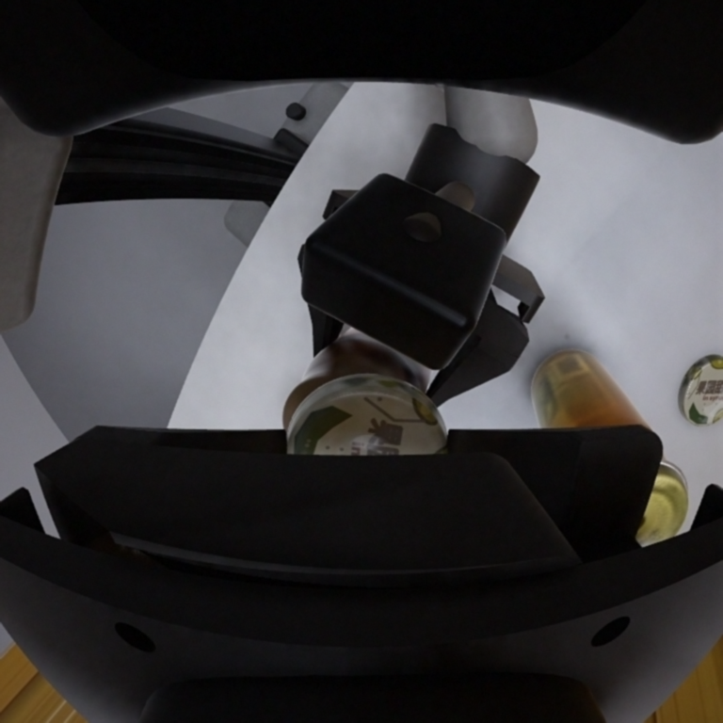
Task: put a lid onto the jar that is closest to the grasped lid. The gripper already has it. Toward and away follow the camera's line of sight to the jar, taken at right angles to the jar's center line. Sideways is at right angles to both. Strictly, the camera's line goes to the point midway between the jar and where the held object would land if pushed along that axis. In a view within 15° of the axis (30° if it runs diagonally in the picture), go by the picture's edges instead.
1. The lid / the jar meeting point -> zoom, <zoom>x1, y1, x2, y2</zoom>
<zoom>190, 240, 510, 560</zoom>
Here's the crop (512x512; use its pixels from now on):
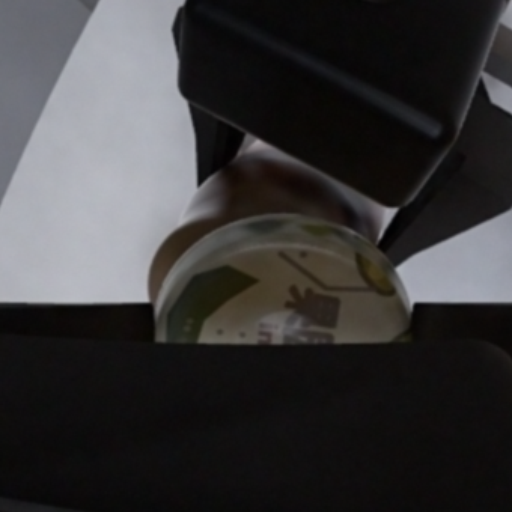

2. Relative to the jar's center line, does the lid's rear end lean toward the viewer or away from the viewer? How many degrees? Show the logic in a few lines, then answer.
Leading end at (283,334)
10 mm back along its center line: (283,358)
If it were straight, that would be at (270,359)
The difference has a component of 7.0 px toward the viewer
At about 3.58 px/mm, that's 7.0 / 3.58 = 2.0 mm
Its rear end leans asin(2.0 / 10) = 12° that way, so its leading end points away from the viewer
Final answer: 12 degrees toward

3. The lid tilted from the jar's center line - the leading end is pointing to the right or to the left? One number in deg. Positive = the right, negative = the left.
-12

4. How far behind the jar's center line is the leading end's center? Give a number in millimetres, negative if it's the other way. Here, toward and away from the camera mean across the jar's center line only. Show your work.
Leading end at (283,334), jar at (228,315)
Gap along the axis ≈ 18.4 mm
Pushed straight on, it lands at (303,294)
Its miss has a component of 56.1 px toward the viewer
Scale that way ≈ 3.07 px/mm
Offset = 56.1 / 3.07 = 18.3 mm
Final answer: -18.3

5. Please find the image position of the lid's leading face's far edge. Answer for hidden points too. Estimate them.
(230,424)

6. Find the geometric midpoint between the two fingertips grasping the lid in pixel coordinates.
(282,333)

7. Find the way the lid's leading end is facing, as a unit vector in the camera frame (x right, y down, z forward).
[0.01, -0.29, 0.96]

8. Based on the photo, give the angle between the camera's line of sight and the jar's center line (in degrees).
39

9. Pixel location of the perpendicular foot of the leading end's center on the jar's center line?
(201,353)
